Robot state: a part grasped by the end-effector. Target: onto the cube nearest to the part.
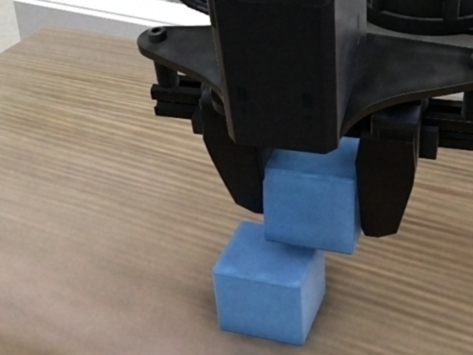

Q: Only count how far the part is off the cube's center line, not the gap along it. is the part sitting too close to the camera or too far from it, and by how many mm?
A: too far from the camera, 8 mm
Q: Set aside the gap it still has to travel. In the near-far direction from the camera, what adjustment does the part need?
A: Move it nearer the camera.
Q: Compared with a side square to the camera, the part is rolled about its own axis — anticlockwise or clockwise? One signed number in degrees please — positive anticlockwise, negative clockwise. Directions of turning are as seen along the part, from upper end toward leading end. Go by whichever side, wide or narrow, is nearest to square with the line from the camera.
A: -14
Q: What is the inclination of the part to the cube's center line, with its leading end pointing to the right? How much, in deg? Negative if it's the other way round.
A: -1
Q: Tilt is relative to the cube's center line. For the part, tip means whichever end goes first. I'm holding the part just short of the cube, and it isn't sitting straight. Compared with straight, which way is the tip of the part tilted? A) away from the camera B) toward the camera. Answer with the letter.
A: B
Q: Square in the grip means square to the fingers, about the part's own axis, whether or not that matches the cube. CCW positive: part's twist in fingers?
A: -3°
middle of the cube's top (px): (268, 249)
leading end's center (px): (318, 224)
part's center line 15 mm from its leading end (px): (318, 185)
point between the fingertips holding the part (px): (320, 206)
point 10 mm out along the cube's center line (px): (267, 224)
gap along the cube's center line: 4 mm
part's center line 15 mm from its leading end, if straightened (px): (318, 186)
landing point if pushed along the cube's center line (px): (318, 234)
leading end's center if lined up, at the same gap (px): (268, 239)
